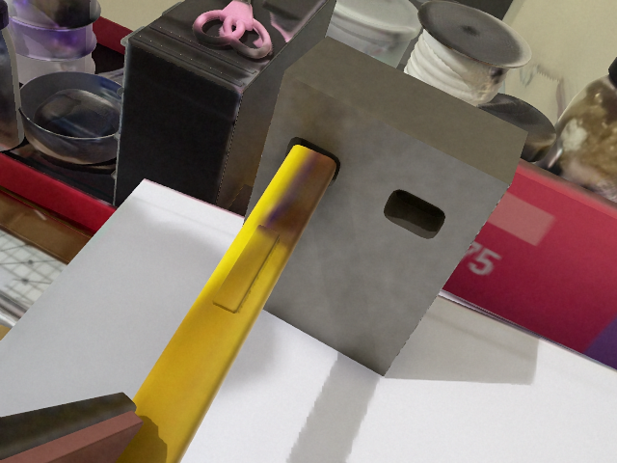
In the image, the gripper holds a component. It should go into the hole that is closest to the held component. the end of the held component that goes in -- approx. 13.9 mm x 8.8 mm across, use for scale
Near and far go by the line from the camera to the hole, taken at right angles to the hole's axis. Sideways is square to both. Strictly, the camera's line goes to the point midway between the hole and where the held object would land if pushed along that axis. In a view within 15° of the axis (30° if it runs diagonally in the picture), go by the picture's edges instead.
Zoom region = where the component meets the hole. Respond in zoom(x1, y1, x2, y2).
zoom(220, 80, 440, 300)
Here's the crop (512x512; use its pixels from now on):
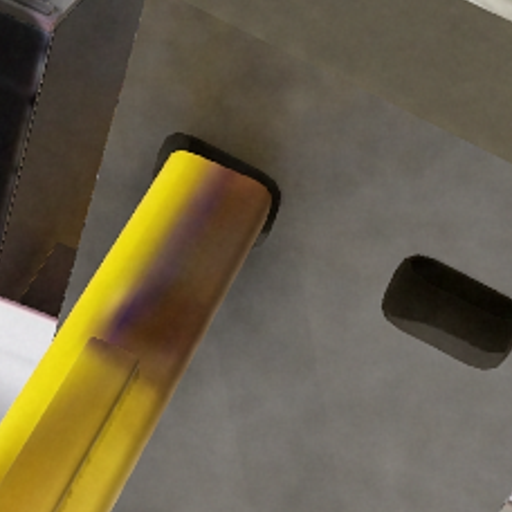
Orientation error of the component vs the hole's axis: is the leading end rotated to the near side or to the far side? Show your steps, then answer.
Leading end at (221, 182)
50 mm back along its center line: (48, 479)
If it were straight, that would be at (17, 420)
The difference has a component of 31.1 px to the far side
At about 6.41 px/mm, that's 31.1 / 6.41 = 4.9 mm
Its back end leans asin(4.9 / 50) = 6° that way, so its leading end points to the near side
So: near side
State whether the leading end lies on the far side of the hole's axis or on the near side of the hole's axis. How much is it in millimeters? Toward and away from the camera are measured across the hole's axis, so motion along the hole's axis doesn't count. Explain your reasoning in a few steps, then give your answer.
Leading end at (221, 182), hole at (214, 191)
Gap along the axis ≈ 2.6 mm
Pushed straight in, it lands at (230, 173)
Its miss has a component of 23.8 px to the near side
Scale that way ≈ 6.31 px/mm
Offset = 23.8 / 6.31 = 3.8 mm
So: near side, 3.8 mm
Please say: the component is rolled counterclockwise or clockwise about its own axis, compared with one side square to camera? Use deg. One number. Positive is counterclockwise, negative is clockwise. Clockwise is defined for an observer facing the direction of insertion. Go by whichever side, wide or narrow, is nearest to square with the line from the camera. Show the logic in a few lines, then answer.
Across its leading end, its midline runs from (174, 162) to (269, 203)
Square to the camera, that would run from (177, 156) to (266, 208)
So it's rolled about 10° counterclockwise
So: +10
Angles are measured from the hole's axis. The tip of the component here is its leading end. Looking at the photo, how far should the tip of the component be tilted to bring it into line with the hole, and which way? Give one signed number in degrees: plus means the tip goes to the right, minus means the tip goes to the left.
7°
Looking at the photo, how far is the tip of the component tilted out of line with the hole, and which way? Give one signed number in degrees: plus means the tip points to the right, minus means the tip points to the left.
-7°
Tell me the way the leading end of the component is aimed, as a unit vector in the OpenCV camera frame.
[0.36, -0.68, 0.64]
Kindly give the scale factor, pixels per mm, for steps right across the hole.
7.9
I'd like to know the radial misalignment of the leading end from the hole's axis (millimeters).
3.8 mm
